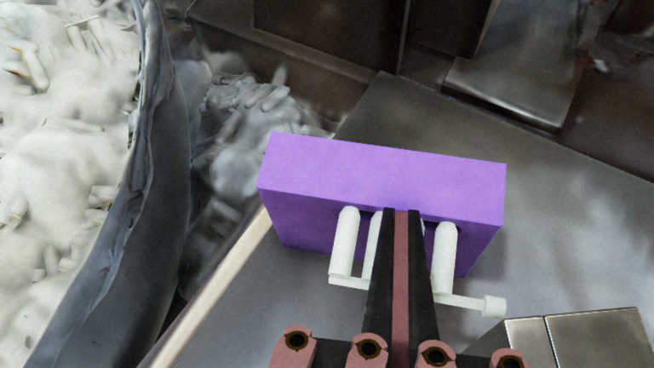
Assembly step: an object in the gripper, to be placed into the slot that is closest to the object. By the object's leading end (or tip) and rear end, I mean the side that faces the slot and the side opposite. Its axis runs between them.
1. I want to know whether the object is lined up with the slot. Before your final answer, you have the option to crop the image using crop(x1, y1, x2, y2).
crop(290, 120, 510, 340)
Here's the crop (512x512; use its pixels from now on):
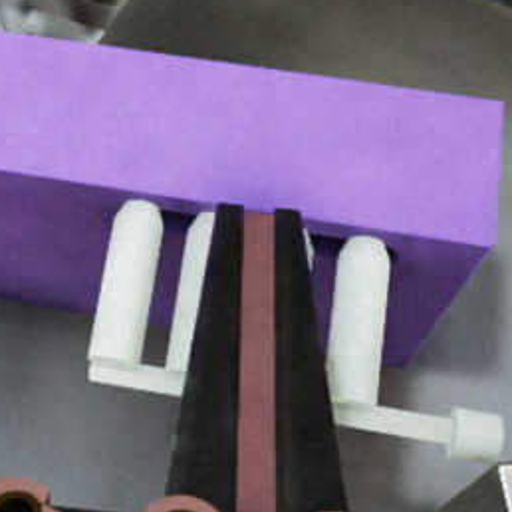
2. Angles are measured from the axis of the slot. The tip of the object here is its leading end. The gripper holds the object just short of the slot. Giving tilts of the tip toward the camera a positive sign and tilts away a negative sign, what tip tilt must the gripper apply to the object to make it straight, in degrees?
-3°
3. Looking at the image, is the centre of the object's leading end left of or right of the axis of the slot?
left
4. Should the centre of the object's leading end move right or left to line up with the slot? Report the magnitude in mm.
right, 1 mm
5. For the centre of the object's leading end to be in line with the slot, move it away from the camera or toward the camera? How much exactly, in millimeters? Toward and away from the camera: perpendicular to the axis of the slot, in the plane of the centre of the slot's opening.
away, 7 mm
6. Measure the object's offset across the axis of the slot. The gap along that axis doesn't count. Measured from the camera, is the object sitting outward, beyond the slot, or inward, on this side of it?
Inward
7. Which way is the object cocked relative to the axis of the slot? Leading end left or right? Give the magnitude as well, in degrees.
0°
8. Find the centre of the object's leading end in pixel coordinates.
[252, 224]
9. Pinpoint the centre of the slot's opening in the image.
[259, 236]
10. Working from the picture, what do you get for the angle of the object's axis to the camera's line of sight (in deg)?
71°
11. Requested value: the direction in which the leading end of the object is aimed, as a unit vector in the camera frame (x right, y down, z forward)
[0.19, -0.91, 0.36]
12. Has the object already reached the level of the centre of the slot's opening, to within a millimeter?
yes
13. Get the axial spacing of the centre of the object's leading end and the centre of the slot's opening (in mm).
1 mm
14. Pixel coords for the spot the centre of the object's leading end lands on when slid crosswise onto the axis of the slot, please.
[259, 239]
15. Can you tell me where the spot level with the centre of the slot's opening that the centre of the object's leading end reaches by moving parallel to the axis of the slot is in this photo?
[253, 220]
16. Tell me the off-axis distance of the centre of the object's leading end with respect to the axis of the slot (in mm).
7 mm
